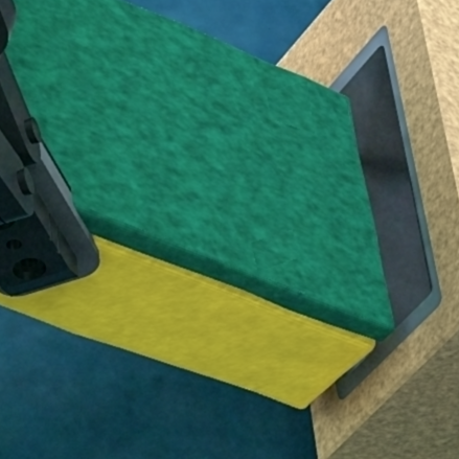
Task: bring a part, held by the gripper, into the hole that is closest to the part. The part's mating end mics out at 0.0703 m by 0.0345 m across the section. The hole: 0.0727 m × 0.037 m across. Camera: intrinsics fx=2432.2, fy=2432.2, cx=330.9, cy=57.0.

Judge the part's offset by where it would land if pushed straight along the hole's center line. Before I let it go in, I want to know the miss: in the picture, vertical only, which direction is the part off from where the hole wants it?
Down

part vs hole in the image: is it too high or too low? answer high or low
low

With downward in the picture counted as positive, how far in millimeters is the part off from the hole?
+11.1 mm

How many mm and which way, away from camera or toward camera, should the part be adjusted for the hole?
3.4 mm toward the camera.

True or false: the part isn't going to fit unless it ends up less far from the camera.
True

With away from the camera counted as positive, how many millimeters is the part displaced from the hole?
3.4 mm

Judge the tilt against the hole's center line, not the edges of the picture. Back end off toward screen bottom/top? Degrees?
Toward screen top, 4°

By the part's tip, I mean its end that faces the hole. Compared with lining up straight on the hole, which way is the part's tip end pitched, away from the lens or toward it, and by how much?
Away from the lens, 4°

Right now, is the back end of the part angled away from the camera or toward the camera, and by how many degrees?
Toward the camera, 4 degrees
